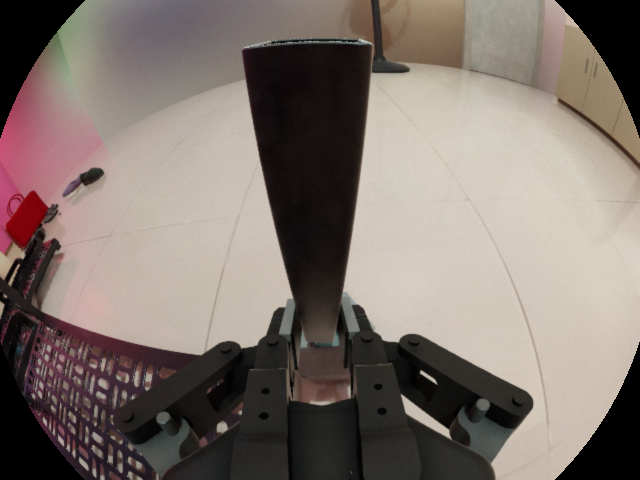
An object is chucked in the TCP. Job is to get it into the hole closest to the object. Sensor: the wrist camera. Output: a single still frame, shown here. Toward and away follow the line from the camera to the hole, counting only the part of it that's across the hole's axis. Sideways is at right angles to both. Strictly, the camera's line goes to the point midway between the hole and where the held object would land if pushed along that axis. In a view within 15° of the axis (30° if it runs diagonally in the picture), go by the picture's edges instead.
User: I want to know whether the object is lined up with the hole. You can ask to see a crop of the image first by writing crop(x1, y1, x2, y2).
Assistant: crop(250, 250, 360, 360)
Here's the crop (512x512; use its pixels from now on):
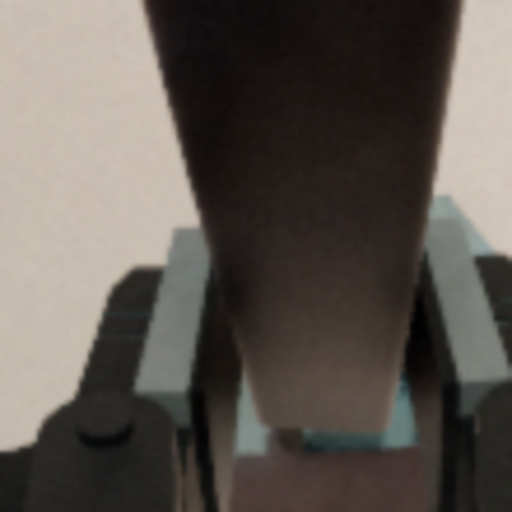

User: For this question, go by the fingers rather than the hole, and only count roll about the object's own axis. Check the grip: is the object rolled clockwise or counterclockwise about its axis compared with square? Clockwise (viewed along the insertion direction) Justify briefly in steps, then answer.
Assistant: Across its leading end, its midline runs from [260, 364] to [392, 371]
Square in the fingers, that would run from [260, 370] to [392, 365]
So it's rolled about 6° clockwise
Answer: Clockwise

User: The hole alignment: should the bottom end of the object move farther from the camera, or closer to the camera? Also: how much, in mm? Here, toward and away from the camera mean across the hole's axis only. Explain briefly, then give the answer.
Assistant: Leading end at [326, 368], hole at [347, 382]
Gap along the axis ≈ 22.0 mm
Pushed straight in, it lands at [342, 404]
Its miss has a component of 18.4 px closer to the camera
Scale that way ≈ 5.18 px/mm
Offset = 18.4 / 5.18 = 3.6 mm
Answer: 3.6 mm farther

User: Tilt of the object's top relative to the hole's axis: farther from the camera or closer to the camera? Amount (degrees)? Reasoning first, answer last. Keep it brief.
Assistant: Leading end at [326, 368]
50 mm back along its center line: [322, 252]
If it were straight, that would be at [274, 243]
The difference has a component of 24.4 px closer to the camera
At about 7.45 px/mm, that's 24.4 / 7.45 = 3.3 mm
Its top leans asin(3.3 / 50) = 4° that way, so its leading end points farther from the camera
Answer: 4° closer

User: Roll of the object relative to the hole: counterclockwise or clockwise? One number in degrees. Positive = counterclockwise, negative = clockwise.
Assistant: -5

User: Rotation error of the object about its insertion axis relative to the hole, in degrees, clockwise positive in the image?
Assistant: +5

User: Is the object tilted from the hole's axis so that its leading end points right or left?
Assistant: Left

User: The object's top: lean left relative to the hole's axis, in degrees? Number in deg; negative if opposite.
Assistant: -6

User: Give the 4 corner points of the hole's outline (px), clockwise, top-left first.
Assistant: [276, 322], [414, 311], [423, 445], [277, 454]

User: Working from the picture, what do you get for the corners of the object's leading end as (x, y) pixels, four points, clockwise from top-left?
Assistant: [265, 304], [394, 310], [390, 434], [255, 427]

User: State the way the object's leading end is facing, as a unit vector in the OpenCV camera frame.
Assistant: [0.01, 0.62, 0.78]

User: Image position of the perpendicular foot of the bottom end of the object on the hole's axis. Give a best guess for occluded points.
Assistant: [332, 344]
